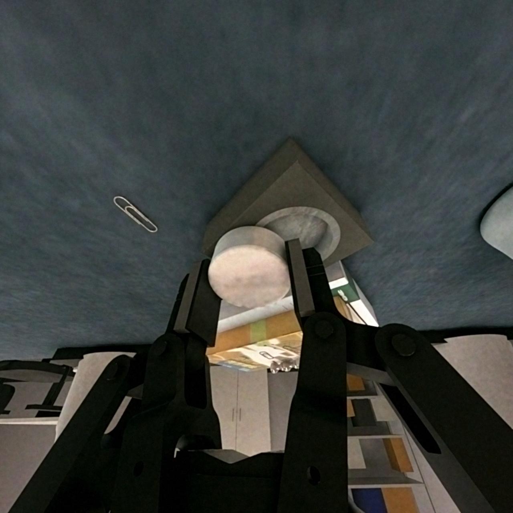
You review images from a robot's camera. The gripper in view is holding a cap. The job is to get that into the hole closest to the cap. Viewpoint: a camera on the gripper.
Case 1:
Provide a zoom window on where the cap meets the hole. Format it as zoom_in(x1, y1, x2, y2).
zoom_in(140, 120, 410, 390)
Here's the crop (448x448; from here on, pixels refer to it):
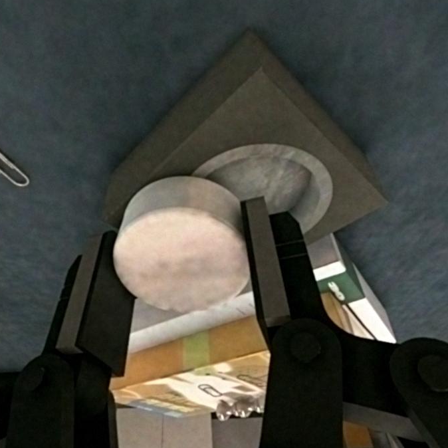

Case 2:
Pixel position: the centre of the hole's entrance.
(253, 206)

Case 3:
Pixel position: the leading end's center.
(186, 231)

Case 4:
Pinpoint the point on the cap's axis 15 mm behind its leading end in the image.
(182, 263)

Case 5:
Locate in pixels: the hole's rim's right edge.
(319, 200)

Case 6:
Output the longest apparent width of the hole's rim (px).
132 px

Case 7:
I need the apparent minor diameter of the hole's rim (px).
88 px

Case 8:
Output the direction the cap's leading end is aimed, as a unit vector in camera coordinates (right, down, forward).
[0.05, -0.60, 0.80]

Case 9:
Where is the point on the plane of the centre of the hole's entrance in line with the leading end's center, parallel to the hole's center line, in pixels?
(186, 218)

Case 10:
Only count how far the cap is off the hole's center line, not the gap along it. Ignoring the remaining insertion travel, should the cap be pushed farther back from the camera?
No.

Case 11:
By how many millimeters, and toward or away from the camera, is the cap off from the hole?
2.2 mm away from the camera.

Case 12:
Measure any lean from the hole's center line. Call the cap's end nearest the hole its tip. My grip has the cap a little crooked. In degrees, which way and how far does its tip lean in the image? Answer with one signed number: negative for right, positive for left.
-3°

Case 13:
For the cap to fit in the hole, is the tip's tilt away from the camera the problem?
Yes

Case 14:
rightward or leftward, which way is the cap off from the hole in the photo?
leftward

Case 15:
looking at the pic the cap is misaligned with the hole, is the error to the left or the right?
to the left
